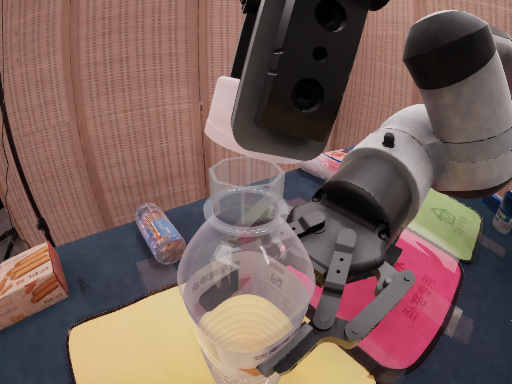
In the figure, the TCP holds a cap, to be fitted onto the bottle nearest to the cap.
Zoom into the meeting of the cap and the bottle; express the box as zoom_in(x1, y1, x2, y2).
zoom_in(160, 90, 350, 280)
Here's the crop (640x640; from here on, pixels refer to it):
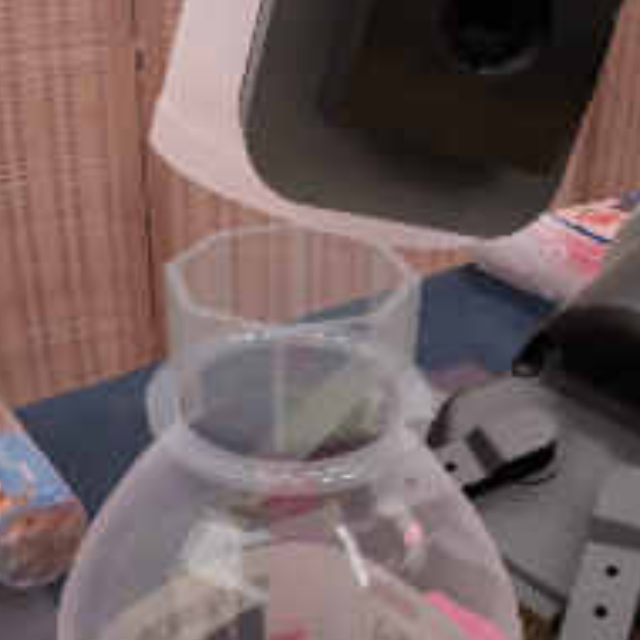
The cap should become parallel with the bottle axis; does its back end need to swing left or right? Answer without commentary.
left
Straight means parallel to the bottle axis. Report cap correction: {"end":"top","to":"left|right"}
{"end":"top","to":"left"}
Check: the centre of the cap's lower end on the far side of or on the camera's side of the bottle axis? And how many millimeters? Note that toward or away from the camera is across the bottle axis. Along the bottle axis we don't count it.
3.7 mm to the camera's side
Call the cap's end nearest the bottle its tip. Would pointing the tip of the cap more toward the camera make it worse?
Yes
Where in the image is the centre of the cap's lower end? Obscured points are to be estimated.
(320, 173)
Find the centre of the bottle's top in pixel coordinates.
(291, 269)
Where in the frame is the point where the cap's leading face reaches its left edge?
(152, 130)
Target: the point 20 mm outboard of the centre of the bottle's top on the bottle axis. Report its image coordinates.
(295, 76)
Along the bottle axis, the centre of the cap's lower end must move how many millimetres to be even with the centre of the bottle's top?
11.6 mm
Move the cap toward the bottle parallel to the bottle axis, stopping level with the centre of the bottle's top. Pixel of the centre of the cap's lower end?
(316, 286)
